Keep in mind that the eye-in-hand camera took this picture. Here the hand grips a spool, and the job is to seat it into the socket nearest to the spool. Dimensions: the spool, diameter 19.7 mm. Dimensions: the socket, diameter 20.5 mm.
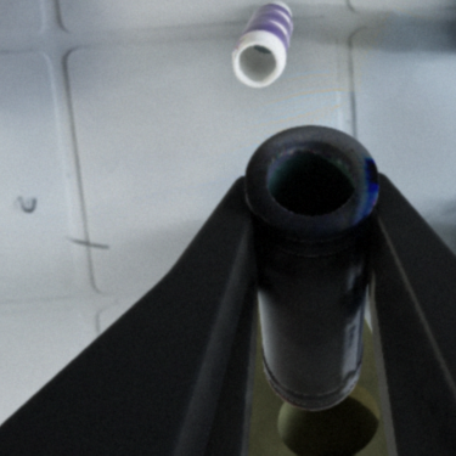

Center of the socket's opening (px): (328, 416)
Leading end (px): (312, 355)
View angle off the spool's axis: 23.8°
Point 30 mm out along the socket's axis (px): (312, 282)
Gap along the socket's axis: 13.7 mm
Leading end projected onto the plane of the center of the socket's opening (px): (319, 415)
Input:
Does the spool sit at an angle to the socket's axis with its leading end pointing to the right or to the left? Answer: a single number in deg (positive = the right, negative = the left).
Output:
-3.3
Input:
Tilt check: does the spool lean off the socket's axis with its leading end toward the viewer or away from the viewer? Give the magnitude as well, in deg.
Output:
Away, 27.7°
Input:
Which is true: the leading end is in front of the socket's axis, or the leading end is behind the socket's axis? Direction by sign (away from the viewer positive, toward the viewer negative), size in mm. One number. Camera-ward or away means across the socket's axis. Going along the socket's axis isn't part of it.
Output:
0.6
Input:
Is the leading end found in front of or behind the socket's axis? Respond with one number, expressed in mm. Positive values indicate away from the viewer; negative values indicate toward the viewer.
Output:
0.6
